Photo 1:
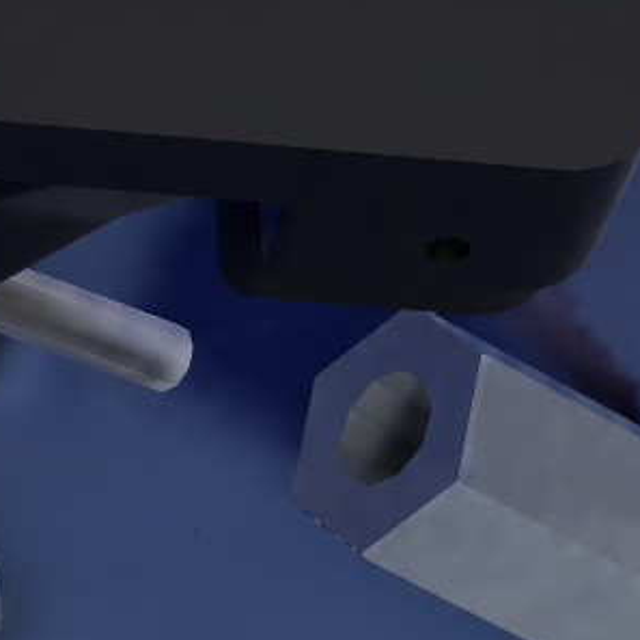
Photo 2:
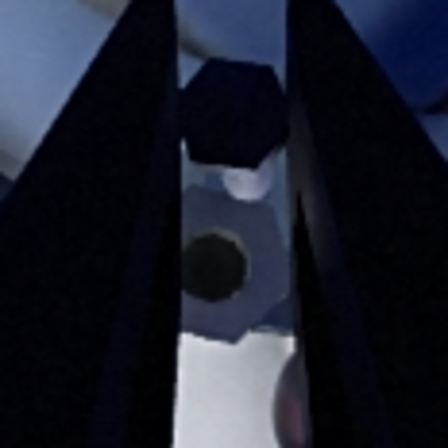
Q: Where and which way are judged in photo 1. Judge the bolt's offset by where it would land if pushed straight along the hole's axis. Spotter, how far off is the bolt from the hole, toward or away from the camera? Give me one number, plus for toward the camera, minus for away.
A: -8.7 mm
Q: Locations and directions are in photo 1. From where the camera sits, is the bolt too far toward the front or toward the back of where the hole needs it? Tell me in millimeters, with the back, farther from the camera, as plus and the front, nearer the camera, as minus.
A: +8.7 mm
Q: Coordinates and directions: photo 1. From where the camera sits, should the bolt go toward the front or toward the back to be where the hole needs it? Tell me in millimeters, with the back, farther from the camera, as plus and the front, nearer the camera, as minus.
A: -8.7 mm
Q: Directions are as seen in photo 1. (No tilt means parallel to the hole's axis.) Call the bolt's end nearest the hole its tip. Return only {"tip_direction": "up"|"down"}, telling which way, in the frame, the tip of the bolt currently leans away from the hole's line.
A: {"tip_direction": "up"}
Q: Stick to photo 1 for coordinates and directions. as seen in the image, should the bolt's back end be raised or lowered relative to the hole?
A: it should be raised.
